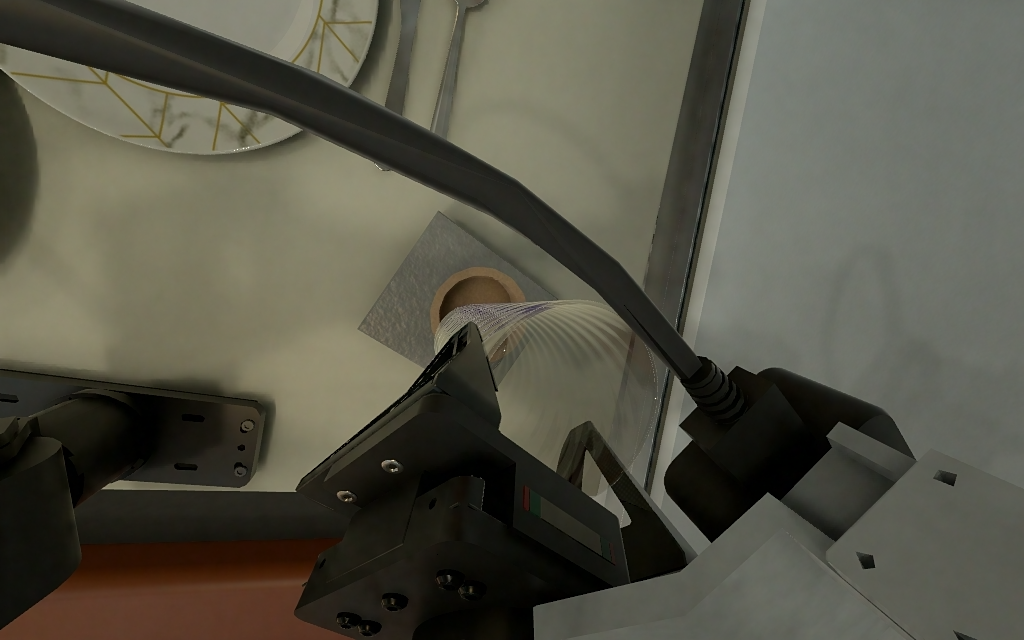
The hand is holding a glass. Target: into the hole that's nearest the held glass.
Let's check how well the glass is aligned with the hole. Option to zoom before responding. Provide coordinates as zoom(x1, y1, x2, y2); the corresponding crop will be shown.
zoom(330, 250, 590, 510)
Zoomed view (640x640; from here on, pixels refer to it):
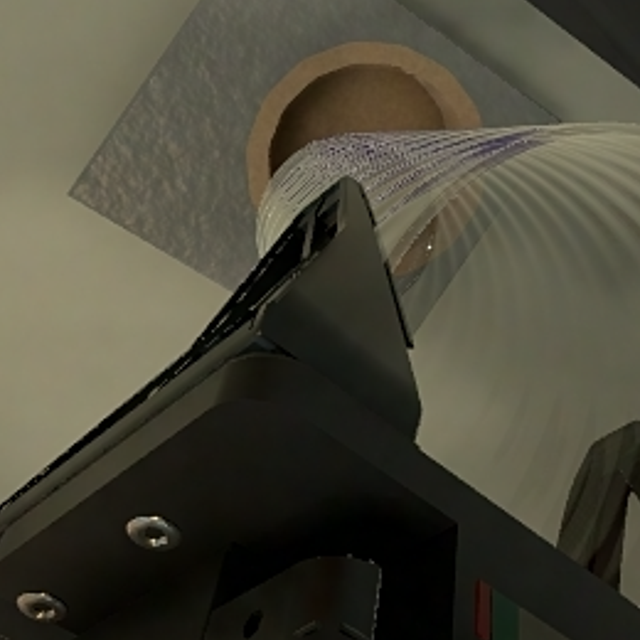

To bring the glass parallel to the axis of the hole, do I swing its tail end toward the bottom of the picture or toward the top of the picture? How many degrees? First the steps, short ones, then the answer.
Leading end at [349, 226]
50 mm back along its center line: [400, 259]
If it were straight, that would be at [372, 269]
The difference has a component of 8.1 px toward the top of the picture
At about 3.77 px/mm, that's 8.1 / 3.77 = 2.1 mm
Its tail end leans asin(2.1 / 50) = 2° that way, so its leading end points toward the bottom of the picture
Final answer: down, 2°

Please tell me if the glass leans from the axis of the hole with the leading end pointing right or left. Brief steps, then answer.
Leading end at [349, 226]
50 mm back along its center line: [400, 259]
If it were straight, that would be at [372, 269]
The difference has a component of 28.4 px right
At about 3.86 px/mm, that's 28.4 / 3.86 = 7.4 mm
Its tail end leans asin(7.4 / 50) = 9° that way, so its leading end points left
Final answer: left

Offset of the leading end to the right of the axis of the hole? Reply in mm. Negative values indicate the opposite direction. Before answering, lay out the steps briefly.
Leading end at [349, 226], hole at [370, 163]
Gap along the axis ≈ 7.0 mm
Pushed straight in, it lands at [346, 221]
Its miss has a component of 25.1 px left
Scale that way ≈ 3.17 px/mm
Offset = 25.1 / 3.17 = 7.9 mm
Final answer: -7.9

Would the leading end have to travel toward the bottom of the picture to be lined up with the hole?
no

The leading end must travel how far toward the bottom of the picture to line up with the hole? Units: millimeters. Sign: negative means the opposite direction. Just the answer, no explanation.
-18.0
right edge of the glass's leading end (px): [435, 219]
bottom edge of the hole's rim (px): [371, 261]
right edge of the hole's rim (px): [467, 160]
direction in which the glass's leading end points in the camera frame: [-0.37, -0.12, 0.92]
